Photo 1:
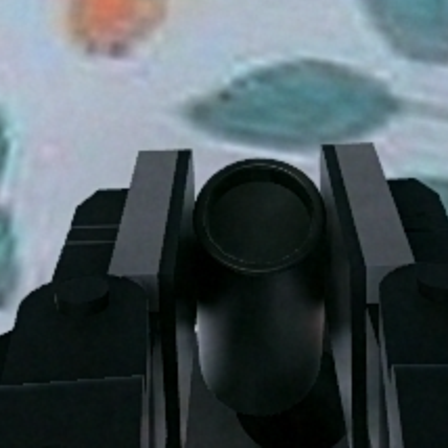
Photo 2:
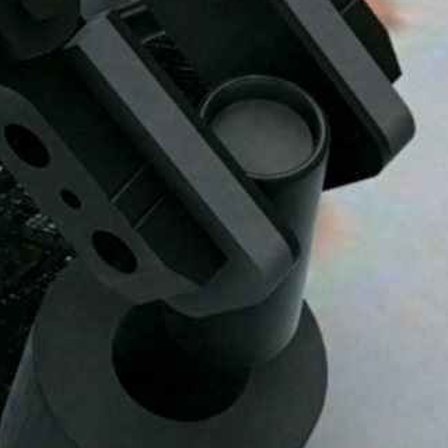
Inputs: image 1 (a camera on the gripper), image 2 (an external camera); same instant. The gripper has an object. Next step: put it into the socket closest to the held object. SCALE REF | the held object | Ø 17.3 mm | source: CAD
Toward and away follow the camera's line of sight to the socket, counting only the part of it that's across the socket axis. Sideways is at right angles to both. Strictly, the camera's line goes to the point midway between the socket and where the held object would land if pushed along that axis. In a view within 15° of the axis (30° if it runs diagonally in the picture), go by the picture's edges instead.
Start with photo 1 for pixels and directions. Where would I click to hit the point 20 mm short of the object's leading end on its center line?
[260, 289]
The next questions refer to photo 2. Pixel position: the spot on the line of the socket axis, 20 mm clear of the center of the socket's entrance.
[212, 286]
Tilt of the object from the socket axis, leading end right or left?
right
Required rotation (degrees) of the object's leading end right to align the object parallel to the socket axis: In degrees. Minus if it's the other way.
-8
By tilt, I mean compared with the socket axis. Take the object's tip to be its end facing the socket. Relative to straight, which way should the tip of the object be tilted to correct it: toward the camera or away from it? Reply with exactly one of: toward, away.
away
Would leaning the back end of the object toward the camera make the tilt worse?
No
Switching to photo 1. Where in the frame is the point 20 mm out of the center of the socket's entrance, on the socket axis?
[300, 317]
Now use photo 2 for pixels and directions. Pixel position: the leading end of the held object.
[230, 309]
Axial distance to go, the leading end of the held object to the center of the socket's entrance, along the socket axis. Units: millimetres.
8 mm
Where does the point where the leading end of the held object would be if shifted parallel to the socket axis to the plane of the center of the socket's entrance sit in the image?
[217, 337]
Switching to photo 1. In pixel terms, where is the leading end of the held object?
[260, 356]
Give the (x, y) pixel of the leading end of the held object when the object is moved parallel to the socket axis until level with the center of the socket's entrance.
[259, 388]
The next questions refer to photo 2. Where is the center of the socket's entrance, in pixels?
[181, 356]
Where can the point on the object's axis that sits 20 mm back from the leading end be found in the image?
[245, 220]
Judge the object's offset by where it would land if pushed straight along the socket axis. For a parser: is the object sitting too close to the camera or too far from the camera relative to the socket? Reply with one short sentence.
It is too far from the camera.
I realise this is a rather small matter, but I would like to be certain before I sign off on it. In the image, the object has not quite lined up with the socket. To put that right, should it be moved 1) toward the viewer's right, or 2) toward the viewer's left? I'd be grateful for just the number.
2
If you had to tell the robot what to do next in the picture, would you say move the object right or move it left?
I'd say move it left.
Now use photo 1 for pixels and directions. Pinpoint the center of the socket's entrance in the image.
[295, 398]
